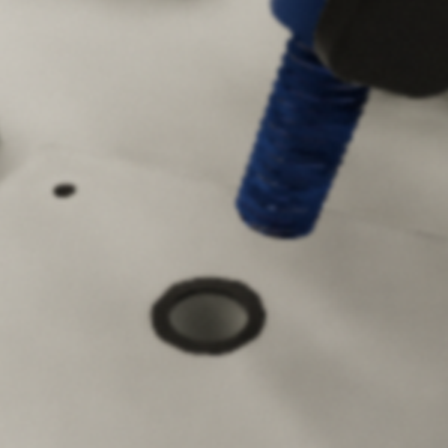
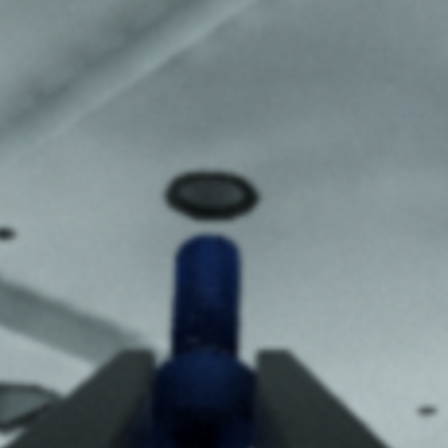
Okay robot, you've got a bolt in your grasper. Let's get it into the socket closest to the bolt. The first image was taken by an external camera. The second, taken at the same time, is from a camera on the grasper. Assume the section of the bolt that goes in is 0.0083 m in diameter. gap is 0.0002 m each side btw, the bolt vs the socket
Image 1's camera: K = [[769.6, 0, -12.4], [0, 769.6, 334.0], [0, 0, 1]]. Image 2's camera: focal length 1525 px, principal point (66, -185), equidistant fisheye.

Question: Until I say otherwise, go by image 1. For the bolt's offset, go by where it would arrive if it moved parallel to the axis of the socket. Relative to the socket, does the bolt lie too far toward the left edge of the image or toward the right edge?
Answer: It lies too far toward the right edge.
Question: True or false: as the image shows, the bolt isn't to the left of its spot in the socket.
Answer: True
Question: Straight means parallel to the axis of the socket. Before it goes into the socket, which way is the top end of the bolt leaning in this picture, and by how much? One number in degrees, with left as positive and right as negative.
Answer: -12°
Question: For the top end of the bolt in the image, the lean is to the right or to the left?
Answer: right
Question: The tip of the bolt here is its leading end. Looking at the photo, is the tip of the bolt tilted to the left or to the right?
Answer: To the left.
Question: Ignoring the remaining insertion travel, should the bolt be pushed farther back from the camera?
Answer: No.
